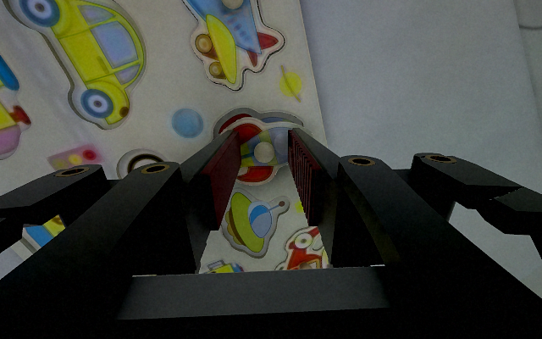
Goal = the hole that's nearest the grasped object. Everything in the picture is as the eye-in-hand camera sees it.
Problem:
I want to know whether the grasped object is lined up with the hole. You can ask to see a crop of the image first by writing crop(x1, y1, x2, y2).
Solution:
crop(170, 70, 340, 240)
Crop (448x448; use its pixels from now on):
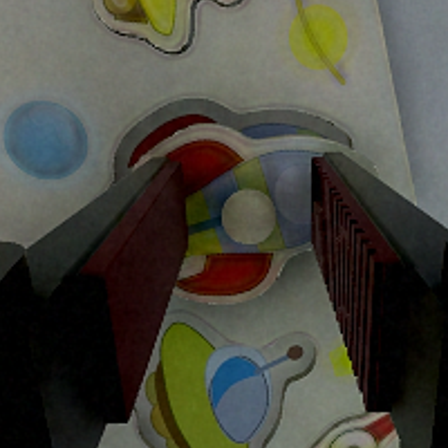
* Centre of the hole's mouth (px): (223, 186)
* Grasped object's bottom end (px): (237, 210)
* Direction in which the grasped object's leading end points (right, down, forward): [-0.03, -0.34, 0.94]
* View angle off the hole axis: 12°
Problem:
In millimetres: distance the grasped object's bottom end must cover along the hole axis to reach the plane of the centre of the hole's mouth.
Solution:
Hard to tell when looking along the axis: about 3 to 18 mm. A side view would help.
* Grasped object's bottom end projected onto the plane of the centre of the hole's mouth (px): (234, 205)
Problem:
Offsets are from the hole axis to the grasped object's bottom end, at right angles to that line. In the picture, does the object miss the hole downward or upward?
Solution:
It misses downward in the picture.
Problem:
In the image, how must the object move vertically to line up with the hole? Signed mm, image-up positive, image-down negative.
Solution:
+5.2 mm
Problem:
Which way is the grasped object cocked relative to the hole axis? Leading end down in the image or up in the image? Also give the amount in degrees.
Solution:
1° up
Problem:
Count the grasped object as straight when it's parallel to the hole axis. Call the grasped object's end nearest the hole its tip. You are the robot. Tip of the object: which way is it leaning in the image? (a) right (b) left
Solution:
a
